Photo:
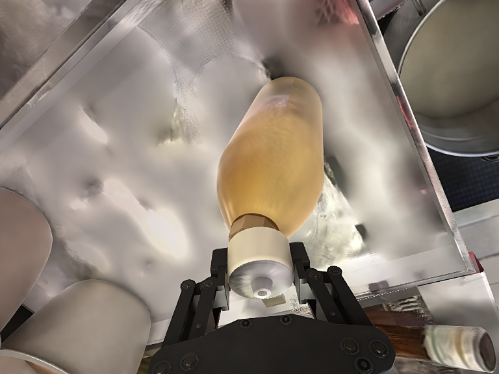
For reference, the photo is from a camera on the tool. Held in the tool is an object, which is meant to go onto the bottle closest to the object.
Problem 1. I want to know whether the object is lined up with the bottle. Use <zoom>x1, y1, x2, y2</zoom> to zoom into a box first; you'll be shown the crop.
<zoom>200, 170, 350, 320</zoom>
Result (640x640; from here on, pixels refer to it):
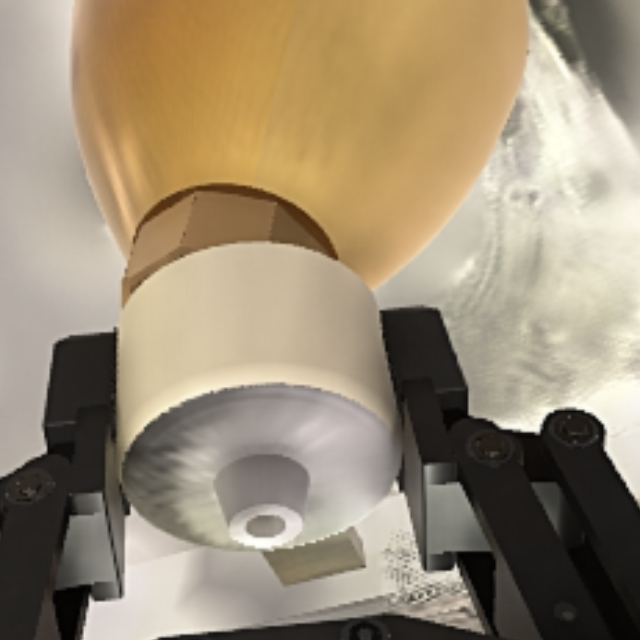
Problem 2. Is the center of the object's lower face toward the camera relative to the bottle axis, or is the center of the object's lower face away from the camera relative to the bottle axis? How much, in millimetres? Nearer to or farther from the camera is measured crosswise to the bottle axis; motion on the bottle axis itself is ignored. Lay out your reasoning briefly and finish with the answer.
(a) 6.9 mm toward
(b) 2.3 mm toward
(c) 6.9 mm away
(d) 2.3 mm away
Leading end at (248, 329), bottle at (218, 328)
Gap along the axis ≈ 5.8 mm
Pushed straight on, it lands at (254, 301)
Its miss has a component of 34.6 px toward the camera
Scale that way ≈ 5.02 px/mm
Offset = 34.6 / 5.02 = 6.9 mm
Final answer: a
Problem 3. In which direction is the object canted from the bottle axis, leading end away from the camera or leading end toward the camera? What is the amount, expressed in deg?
2 deg toward
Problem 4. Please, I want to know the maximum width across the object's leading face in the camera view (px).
264
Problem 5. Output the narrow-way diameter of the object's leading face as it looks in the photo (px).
179
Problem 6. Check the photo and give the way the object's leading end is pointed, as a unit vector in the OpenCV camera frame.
[-0.04, -0.60, 0.80]
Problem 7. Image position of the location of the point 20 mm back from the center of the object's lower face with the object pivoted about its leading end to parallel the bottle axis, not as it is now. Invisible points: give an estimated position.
(224, 440)
